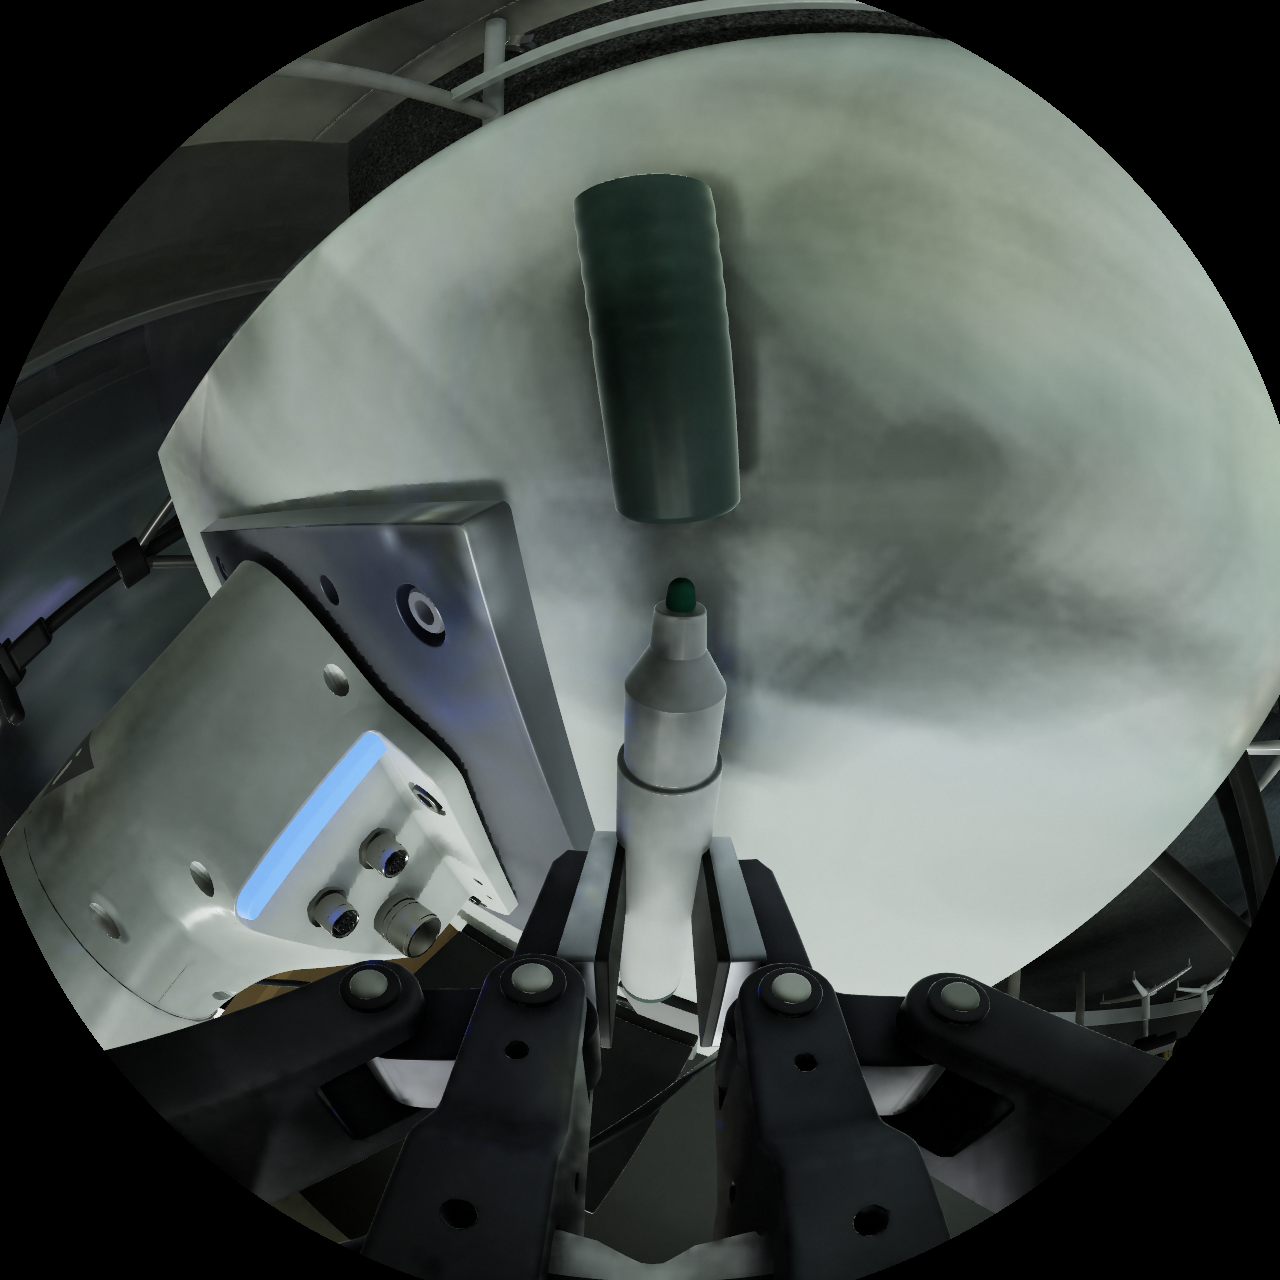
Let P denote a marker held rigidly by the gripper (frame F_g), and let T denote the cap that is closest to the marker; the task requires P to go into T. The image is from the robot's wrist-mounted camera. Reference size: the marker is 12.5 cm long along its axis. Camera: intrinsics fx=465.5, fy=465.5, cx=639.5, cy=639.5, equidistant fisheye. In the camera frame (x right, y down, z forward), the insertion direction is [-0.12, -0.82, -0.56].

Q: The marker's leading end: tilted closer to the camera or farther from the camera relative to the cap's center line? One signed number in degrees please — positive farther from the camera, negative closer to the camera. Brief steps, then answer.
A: Leading end at x=682, y=578
50 mm back along its center line: x=663, y=835
If it were straight, that would be at x=696, y=804
The difference has a component of 32.5 px closer to the camera
At about 4.21 px/mm, that's 32.5 / 4.21 = 7.7 mm
Its rear end leans asin(7.7 / 50) = 9° that way, so its leading end points farther from the camera
Answer: 9

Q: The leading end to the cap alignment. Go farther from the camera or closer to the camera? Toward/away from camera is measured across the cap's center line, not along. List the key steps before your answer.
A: Leading end at x=682, y=578, cap at x=677, y=503
Gap along the axis ≈ 8.2 mm
Pushed straight in, it lands at x=677, y=520
Its miss has a component of 16.9 px closer to the camera
Scale that way ≈ 2.48 px/mm
Offset = 16.9 / 2.48 = 6.8 mm
Answer: Farther

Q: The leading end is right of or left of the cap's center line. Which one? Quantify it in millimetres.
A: 0.3 mm left

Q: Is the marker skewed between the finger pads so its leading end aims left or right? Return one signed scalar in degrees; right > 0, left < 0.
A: 1

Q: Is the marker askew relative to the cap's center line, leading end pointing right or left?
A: Right
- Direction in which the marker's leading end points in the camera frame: [0.02, -0.90, -0.44]
